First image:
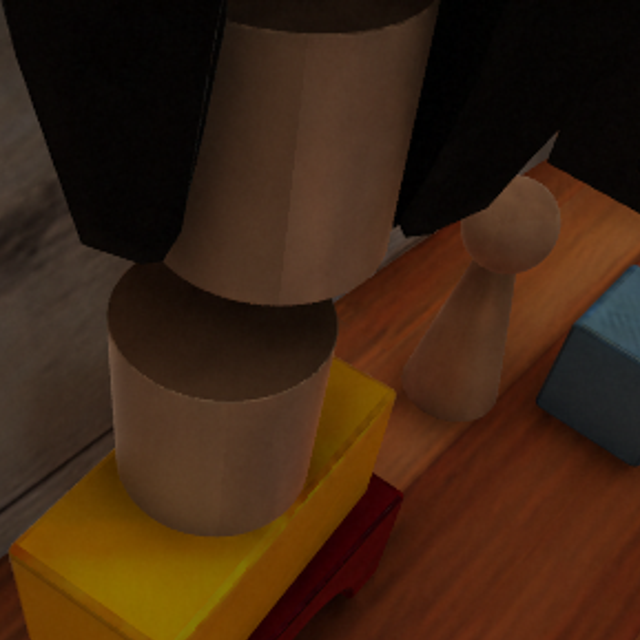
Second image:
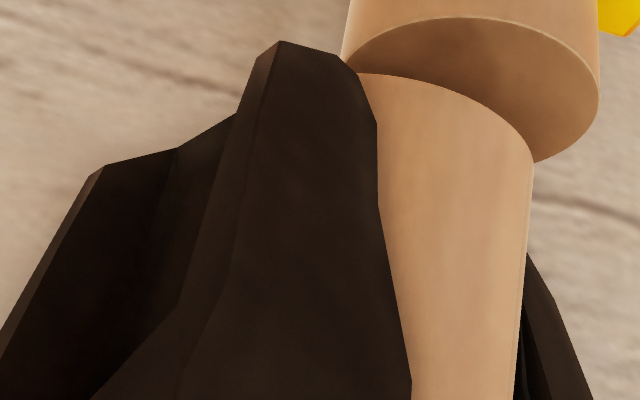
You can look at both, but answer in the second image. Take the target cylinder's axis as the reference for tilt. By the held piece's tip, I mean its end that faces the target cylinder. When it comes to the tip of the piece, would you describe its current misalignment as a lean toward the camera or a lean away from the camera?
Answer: Toward

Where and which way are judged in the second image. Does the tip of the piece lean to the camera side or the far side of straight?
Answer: It leans to the camera side, by 2°.

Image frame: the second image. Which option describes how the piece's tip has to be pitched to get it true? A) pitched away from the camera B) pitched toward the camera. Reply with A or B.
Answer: A

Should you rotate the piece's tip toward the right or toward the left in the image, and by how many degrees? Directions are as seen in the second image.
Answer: Toward the left, 3°

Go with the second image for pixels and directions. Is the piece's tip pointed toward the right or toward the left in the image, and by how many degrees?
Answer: Toward the right, 3°

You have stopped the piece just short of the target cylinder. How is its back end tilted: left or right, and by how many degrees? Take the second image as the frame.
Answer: Left, 3°

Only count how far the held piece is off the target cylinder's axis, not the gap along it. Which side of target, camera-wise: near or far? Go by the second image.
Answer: Near.

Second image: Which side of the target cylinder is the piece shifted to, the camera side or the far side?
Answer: The camera side, 2.4 mm.

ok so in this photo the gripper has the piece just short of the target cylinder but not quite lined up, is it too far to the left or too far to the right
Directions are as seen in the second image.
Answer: too far to the left

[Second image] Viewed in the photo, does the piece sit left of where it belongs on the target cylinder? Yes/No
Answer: Yes

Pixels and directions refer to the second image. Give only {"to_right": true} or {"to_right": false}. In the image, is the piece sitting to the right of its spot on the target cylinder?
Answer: {"to_right": false}
